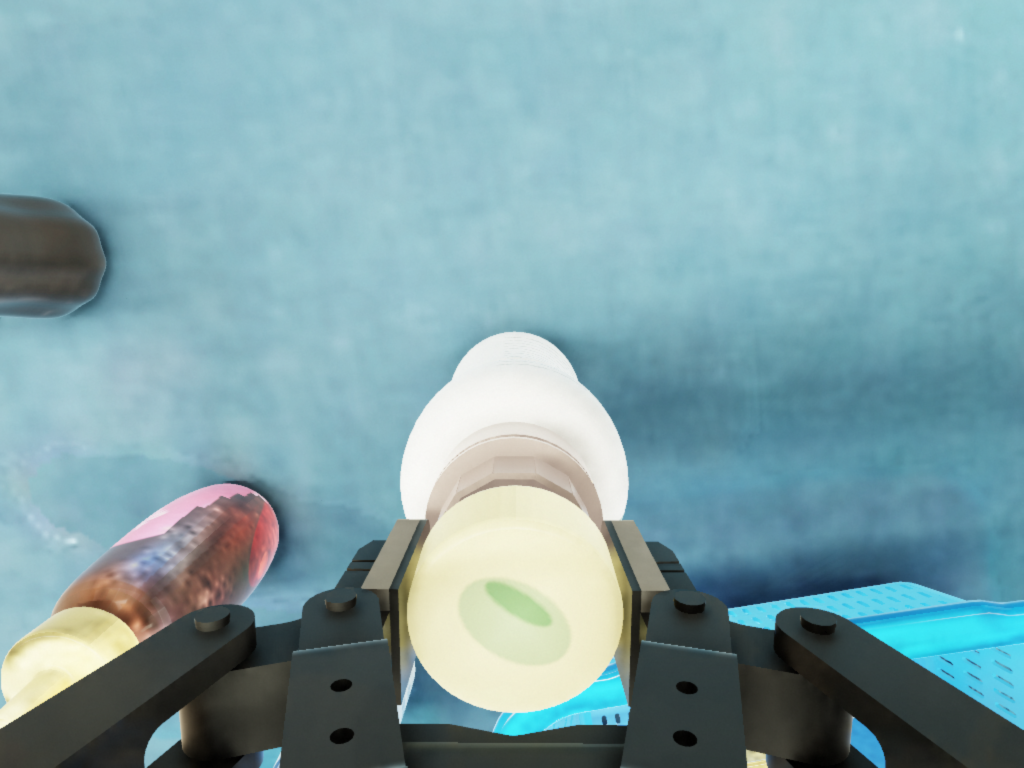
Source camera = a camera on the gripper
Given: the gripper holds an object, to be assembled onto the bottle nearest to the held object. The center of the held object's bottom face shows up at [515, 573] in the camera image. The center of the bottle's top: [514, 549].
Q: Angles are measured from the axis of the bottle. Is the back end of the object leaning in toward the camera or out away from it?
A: away
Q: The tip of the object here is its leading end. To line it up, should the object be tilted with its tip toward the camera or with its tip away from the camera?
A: Tilt it 5° with its tip away from the camera.
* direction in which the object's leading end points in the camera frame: [0.01, -0.22, 0.97]
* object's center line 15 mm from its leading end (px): [515, 613]
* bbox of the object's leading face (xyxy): [419, 483, 611, 657]
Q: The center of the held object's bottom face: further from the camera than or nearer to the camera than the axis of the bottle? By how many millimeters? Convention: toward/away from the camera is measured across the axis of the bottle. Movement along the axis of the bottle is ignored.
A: further, 4.2 mm
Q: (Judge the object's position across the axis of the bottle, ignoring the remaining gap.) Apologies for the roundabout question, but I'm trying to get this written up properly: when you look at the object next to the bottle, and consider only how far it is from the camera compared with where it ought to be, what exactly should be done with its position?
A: Move it closer to the camera
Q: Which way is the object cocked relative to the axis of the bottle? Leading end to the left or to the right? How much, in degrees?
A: 0°
